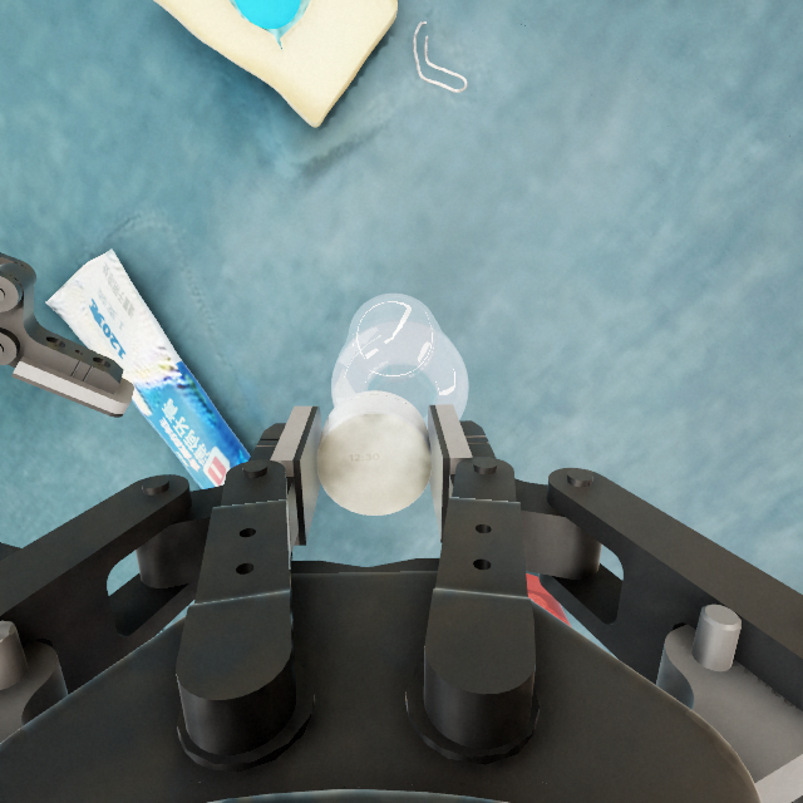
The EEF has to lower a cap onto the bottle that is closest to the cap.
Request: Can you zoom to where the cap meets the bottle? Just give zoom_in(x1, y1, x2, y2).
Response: zoom_in(240, 290, 470, 520)
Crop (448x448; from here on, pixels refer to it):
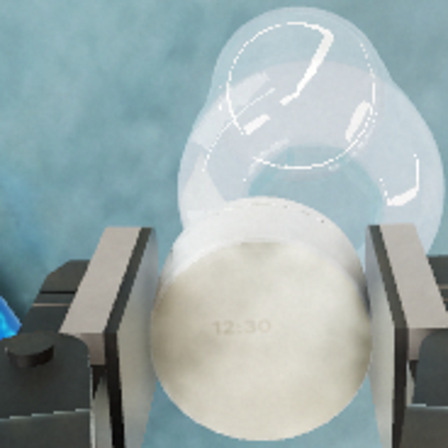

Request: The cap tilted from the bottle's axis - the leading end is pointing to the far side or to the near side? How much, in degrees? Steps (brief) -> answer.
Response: If it were straight, the cap would be seen about 19° from end-on
It's seen about 25° from end-on
Its rear end leans 25 - 19 = 6° to the far side, so its leading end points to the near side
Answer: near side, 6 deg

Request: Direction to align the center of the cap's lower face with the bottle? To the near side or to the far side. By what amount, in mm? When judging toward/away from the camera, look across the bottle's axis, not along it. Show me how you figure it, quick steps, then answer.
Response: Leading end at x=263, y=293, bottle at x=315, y=229
Gap along the axis ≈ 31.7 mm
Pushed straight on, it lands at x=267, y=235
Its miss has a component of 5.4 px to the far side
Scale that way ≈ 5.34 px/mm
Offset = 5.4 / 5.34 = 1.0 mm
Answer: near side, 1.0 mm

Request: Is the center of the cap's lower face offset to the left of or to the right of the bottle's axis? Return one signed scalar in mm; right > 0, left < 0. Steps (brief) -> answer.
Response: Leading end at x=263, y=293, bottle at x=315, y=229
Gap along the axis ≈ 31.7 mm
Pushed straight on, it lands at x=267, y=235
Its miss has a component of 48.5 px left
Scale that way ≈ 5.52 px/mm
Offset = 48.5 / 5.52 = 8.8 mm
Answer: -8.8

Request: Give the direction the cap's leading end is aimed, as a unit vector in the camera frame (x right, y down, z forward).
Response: [-0.03, -0.35, 0.94]
